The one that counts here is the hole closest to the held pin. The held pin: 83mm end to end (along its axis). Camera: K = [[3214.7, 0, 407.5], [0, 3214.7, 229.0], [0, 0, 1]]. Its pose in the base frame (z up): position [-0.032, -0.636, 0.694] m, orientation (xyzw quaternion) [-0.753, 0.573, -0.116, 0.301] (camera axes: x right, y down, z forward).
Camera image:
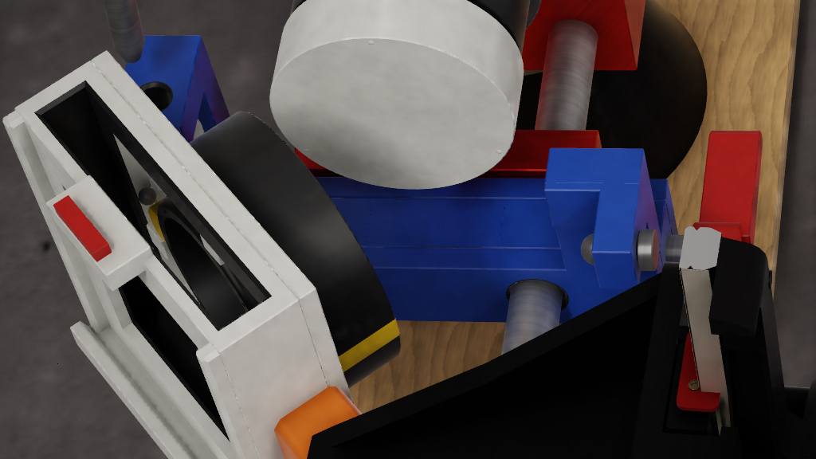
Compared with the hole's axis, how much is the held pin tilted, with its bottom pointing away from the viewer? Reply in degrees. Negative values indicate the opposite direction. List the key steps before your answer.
If it were straight, the held pin would be seen about 42° from end-on
It's seen about 40° from end-on
Its top leans 42 - 40 = 2° toward the viewer, so its bottom points away from the viewer
Final answer: 2
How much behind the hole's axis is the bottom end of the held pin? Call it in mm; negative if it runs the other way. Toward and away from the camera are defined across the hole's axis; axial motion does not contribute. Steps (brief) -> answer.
Bottom at (132, 56), hole at (152, 98)
Gap along the axis ≈ 11.9 mm
Pushed straight in, it lands at (145, 90)
Its miss has a component of 10.1 px away from the viewer
Scale that way ≈ 3.4 px/mm
Offset = 10.1 / 3.4 = 3.0 mm
Final answer: 3.0
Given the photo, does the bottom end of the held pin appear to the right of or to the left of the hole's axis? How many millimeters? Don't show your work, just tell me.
left, 0.9 mm
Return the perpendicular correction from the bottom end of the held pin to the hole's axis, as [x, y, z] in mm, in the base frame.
[-1.8, -2.5, 0.0]
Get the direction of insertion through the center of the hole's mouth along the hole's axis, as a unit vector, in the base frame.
[0.00, 0.00, -1.00]
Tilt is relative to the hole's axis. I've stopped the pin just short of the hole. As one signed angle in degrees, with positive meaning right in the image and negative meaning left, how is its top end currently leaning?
5°
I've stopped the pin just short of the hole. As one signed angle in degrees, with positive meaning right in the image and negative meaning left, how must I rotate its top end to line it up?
-5°
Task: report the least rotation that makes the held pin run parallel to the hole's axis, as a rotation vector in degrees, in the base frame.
[-6, -1, 0]
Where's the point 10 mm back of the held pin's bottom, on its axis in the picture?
(125, 27)
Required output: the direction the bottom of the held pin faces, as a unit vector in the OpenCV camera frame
[0.07, 0.58, 0.81]
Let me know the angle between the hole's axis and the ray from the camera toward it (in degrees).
41°
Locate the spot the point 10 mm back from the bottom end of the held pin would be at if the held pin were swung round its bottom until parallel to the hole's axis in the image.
(121, 27)
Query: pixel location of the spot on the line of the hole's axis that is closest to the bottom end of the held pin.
(139, 64)
